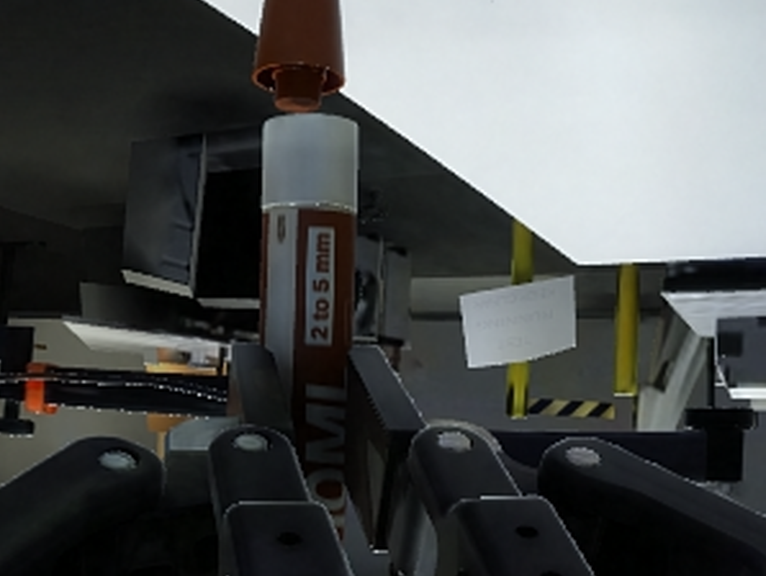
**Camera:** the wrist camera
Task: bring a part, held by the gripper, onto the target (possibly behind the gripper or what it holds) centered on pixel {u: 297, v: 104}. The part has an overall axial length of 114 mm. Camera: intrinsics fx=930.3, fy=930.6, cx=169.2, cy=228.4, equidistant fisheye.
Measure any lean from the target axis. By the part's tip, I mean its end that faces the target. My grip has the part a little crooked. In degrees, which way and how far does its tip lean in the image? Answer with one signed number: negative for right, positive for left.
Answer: 2°
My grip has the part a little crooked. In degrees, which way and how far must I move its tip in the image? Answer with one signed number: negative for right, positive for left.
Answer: -2°
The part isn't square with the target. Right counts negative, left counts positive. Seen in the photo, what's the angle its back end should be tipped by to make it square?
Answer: 2°
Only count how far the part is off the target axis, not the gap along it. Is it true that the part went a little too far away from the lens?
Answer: No
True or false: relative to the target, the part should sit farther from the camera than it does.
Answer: True
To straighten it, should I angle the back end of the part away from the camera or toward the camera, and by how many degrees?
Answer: Toward the camera, 4 degrees
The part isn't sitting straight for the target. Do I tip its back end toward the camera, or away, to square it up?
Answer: Toward
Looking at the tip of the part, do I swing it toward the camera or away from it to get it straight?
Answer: Away
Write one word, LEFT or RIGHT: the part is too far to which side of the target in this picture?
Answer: RIGHT
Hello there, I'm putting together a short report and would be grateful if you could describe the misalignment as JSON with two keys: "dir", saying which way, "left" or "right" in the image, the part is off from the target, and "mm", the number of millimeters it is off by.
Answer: {"dir": "right", "mm": 2.7}
